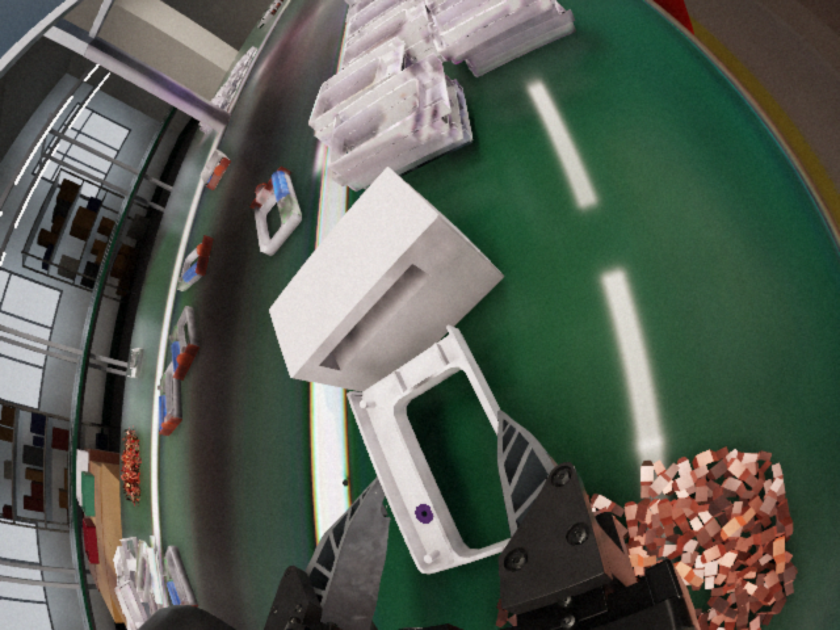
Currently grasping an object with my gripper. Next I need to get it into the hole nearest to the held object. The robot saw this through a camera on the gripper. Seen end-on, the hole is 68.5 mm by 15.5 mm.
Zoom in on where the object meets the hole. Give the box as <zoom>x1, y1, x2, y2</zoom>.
<zoom>150, 140, 640, 630</zoom>
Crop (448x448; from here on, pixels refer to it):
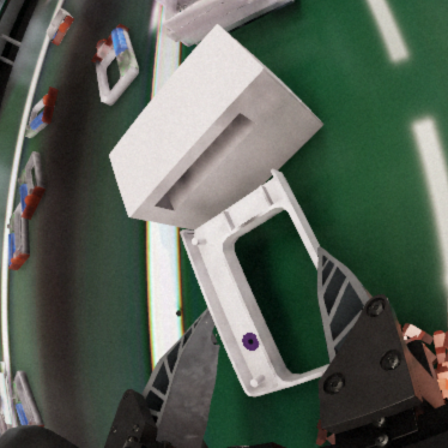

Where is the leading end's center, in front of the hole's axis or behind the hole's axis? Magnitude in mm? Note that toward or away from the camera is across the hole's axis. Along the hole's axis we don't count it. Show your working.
Leading end at x=228, y=204, hole at x=203, y=166
Gap along the axis ≈ 19.2 mm
Pushed straight in, it lands at x=213, y=178
Its miss has a component of 14.9 px away from the viewer
Scale that way ≈ 1.13 px/mm
Offset = 14.9 / 1.13 = 13.2 mm
=> Behind, 13.2 mm

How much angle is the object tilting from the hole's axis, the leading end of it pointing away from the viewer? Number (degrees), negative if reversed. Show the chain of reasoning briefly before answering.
If it were straight, the object would be seen about 59° from end-on
It's seen about 69° from end-on
Its back end leans 69 - 59 = 10° away from the viewer, so its leading end points toward the viewer
=> -10

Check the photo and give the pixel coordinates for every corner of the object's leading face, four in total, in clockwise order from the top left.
x=179, y=231, x=273, y=168, x=282, y=172, x=192, y=232

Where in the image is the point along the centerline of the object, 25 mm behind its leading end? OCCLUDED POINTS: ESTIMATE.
x=247, y=247

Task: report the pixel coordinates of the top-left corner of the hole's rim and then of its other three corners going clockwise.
x=239, y=112, x=257, y=124, x=174, y=211, x=154, y=206

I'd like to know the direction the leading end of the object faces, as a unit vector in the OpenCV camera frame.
[-0.39, -0.81, 0.45]

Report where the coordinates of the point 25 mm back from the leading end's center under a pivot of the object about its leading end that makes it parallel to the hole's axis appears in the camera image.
x=251, y=242

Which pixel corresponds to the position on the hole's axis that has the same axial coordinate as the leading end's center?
x=219, y=193
